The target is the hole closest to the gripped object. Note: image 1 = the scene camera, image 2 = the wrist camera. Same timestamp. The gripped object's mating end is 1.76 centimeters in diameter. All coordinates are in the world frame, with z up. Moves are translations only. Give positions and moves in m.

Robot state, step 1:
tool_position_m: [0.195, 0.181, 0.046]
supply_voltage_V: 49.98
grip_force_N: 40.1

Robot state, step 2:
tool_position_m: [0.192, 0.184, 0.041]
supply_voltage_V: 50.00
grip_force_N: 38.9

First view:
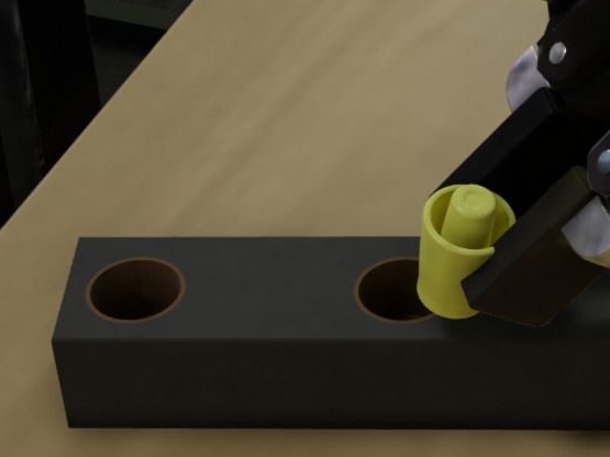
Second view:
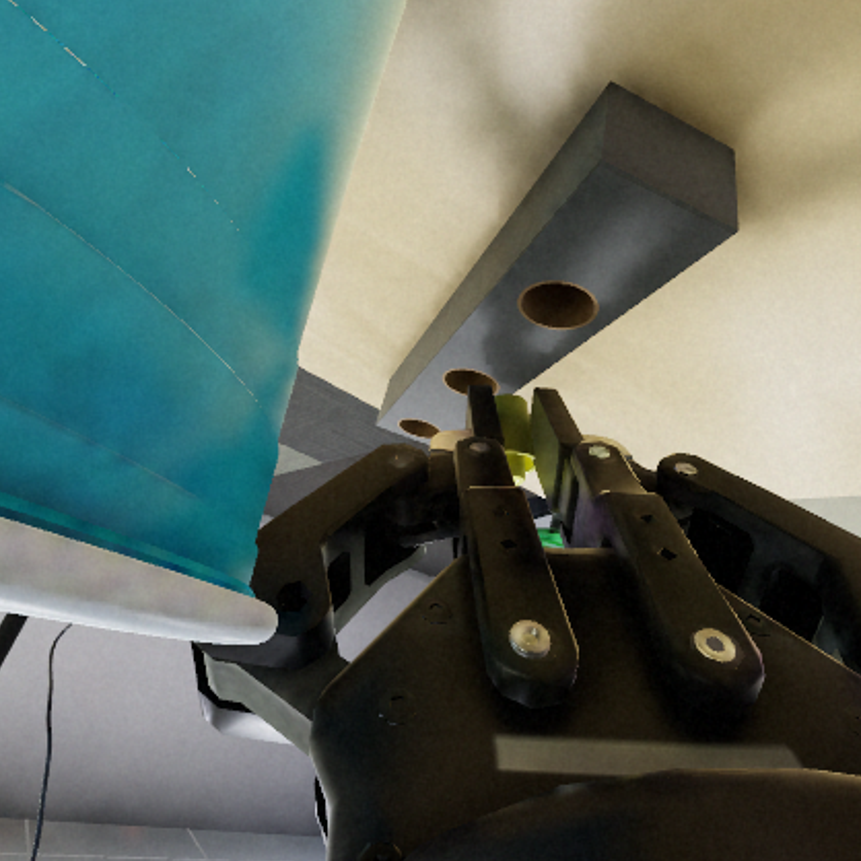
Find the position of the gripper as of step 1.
[0.195, 0.181, 0.046]

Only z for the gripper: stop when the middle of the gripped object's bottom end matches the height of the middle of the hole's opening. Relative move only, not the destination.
[0.000, 0.000, -0.009]

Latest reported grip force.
38.9 N
